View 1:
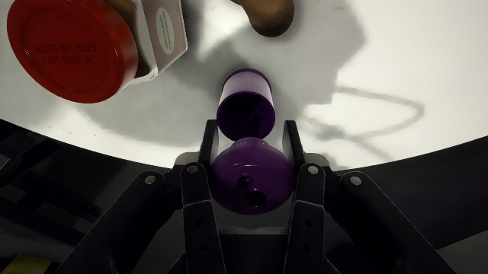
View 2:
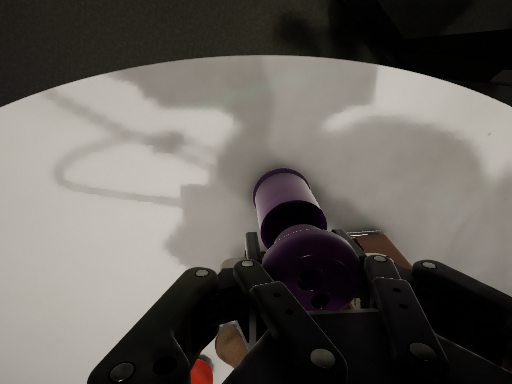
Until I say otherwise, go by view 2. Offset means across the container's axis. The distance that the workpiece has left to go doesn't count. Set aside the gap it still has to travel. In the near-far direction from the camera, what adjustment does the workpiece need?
Move it farther from the camera.
